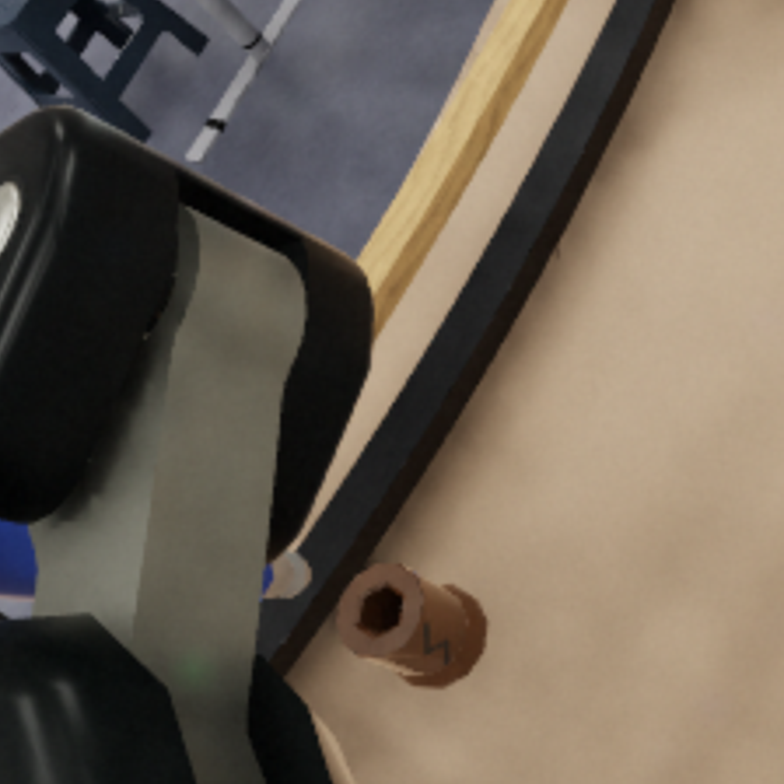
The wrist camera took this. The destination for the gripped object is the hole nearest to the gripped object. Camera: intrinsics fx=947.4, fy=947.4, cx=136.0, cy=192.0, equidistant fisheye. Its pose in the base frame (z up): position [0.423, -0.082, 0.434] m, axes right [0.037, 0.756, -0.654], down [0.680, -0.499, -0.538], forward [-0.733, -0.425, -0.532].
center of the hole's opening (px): (377, 608)
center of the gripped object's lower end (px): (297, 574)
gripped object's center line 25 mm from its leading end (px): (241, 572)
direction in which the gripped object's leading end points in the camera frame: [0.65, 0.34, 0.68]
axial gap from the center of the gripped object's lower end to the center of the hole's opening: 36.0 mm
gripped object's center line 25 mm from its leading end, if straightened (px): (240, 547)
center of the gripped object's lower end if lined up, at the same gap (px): (310, 577)
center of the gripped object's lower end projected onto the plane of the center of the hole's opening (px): (365, 606)
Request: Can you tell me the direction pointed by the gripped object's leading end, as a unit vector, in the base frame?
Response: [-0.24, 0.04, -0.97]
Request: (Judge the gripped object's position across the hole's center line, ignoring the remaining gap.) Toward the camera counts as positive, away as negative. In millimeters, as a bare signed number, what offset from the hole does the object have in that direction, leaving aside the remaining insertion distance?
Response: -4.1
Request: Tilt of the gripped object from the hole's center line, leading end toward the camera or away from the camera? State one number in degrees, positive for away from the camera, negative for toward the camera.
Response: +8
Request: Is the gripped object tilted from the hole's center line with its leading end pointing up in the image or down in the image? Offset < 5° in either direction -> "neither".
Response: up
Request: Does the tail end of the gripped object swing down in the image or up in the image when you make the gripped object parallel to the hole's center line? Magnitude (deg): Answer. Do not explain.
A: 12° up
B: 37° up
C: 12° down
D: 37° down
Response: A
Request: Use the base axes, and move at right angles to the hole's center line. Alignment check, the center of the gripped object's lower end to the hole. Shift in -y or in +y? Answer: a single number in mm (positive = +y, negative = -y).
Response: +3.6
